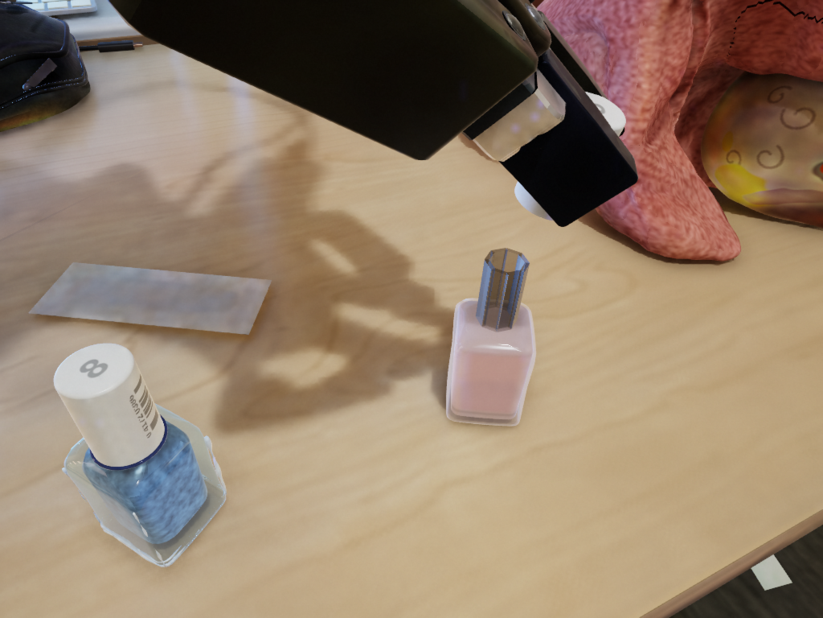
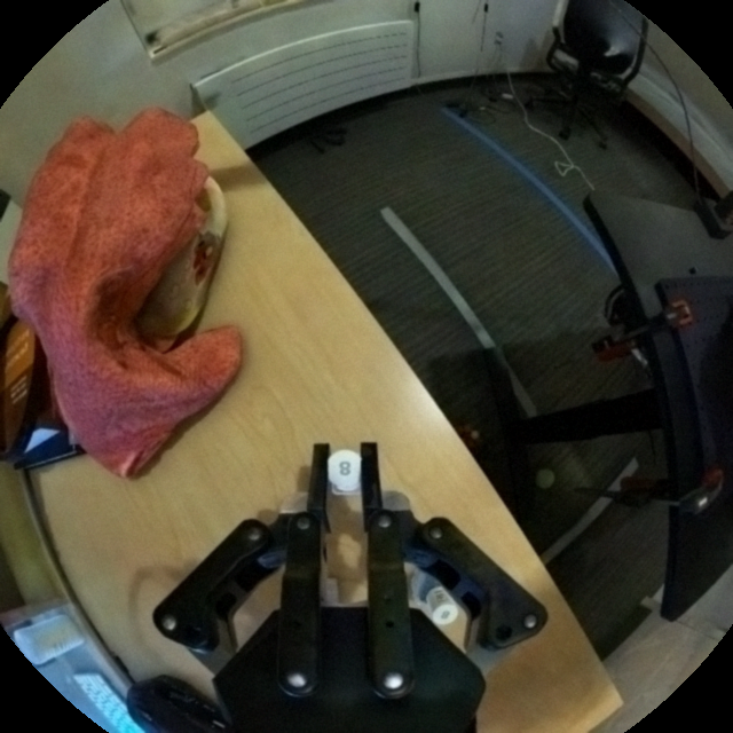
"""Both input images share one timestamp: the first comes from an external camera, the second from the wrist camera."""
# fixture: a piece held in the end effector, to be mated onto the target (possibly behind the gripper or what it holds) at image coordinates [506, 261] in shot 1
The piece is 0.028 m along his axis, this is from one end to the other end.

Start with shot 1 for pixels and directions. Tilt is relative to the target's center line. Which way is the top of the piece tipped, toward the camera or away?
toward
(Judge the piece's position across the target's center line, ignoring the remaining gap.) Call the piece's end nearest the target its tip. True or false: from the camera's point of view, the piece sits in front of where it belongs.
True
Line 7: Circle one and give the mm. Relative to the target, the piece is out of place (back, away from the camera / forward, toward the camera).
Forward, toward the camera, 2 mm
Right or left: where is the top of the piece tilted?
right
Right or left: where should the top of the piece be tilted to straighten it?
left
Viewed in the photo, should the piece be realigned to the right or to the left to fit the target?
Left
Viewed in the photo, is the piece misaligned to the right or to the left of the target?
Right
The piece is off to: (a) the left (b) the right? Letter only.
b
